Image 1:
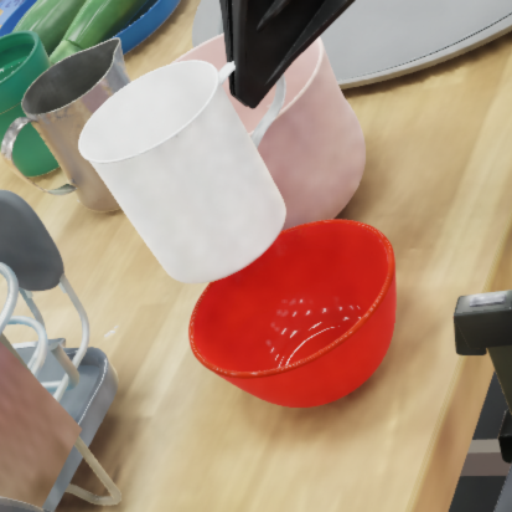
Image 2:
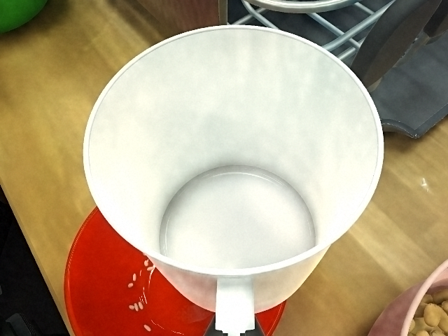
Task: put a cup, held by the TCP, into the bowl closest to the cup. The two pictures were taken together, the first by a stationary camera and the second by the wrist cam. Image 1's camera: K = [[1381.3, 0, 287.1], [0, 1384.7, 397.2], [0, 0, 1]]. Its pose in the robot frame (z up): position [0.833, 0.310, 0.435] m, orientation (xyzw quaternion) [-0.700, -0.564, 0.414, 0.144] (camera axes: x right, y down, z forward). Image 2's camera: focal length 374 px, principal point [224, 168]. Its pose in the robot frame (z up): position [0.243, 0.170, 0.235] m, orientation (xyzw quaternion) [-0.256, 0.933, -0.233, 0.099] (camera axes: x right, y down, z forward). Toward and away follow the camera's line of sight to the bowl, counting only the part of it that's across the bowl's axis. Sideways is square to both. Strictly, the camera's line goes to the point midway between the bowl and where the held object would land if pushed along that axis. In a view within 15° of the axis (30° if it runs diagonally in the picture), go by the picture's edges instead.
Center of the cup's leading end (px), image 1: [227, 239]
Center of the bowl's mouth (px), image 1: [289, 294]
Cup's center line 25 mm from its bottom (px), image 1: [203, 201]
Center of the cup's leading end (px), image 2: [236, 234]
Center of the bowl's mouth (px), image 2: [176, 264]
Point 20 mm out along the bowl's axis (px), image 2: [168, 253]
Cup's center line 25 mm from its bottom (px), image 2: [235, 212]
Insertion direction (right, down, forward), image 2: [0.07, 0.49, 0.87]
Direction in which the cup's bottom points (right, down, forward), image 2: [0.05, 0.49, 0.87]
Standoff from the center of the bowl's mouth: 27.4 mm
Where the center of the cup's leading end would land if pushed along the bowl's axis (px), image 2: [238, 252]
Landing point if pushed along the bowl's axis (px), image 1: [251, 279]
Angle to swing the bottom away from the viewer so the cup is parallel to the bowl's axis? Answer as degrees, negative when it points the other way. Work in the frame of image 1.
1
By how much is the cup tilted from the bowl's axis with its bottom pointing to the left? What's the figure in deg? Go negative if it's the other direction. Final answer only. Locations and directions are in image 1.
0
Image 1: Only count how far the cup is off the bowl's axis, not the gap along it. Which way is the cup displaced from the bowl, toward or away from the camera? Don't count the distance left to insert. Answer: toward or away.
away
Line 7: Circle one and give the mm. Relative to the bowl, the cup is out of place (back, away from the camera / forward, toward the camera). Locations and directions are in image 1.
Back, away from the camera, 28.6 mm
